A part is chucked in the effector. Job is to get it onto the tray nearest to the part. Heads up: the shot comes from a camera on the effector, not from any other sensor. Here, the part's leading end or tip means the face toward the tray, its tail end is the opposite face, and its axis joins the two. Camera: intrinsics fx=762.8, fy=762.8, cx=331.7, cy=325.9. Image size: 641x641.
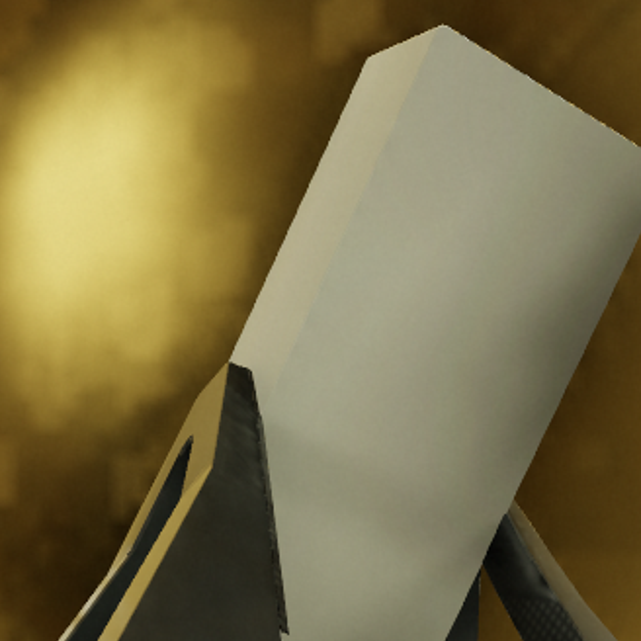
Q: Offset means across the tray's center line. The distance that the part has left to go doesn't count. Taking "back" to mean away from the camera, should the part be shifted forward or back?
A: back
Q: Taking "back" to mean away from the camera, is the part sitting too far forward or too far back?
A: too far forward
